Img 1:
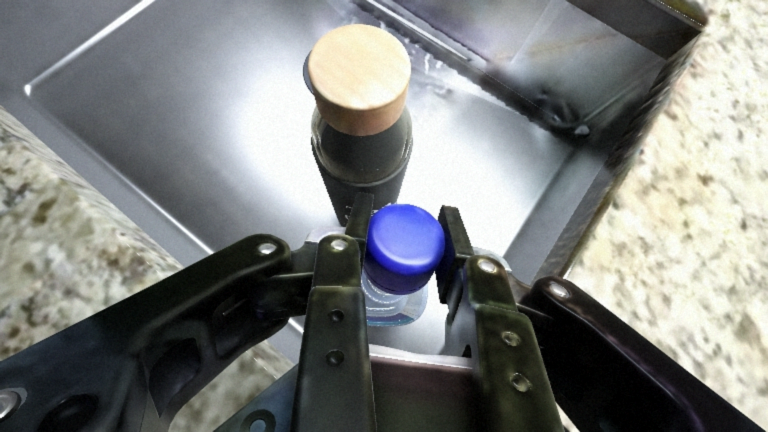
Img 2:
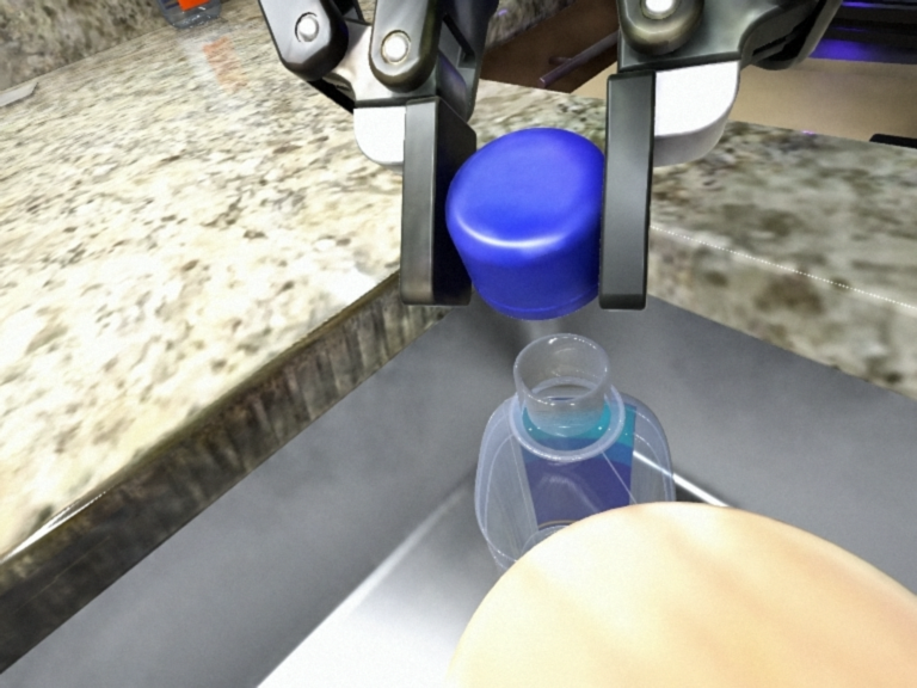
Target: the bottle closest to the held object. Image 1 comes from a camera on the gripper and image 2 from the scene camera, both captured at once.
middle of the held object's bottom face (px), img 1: [397, 259]
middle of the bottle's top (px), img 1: [388, 272]
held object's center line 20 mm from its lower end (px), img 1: [405, 236]
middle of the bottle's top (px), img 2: [561, 367]
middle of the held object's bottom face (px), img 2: [542, 255]
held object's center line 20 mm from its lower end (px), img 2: [524, 191]
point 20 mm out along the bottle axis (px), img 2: [555, 311]
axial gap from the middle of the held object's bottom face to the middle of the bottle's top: 38.4 mm
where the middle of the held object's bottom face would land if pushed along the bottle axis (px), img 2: [555, 374]
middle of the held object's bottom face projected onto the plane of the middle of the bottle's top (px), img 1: [391, 268]
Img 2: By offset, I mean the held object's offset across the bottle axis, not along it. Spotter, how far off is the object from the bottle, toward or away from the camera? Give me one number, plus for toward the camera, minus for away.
+2.2 mm
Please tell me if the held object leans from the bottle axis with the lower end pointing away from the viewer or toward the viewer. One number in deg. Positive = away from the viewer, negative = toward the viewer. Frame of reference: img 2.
18
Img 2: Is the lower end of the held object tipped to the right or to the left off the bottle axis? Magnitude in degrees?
right, 5°
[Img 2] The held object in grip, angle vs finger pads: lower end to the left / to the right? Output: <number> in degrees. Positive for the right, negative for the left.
0
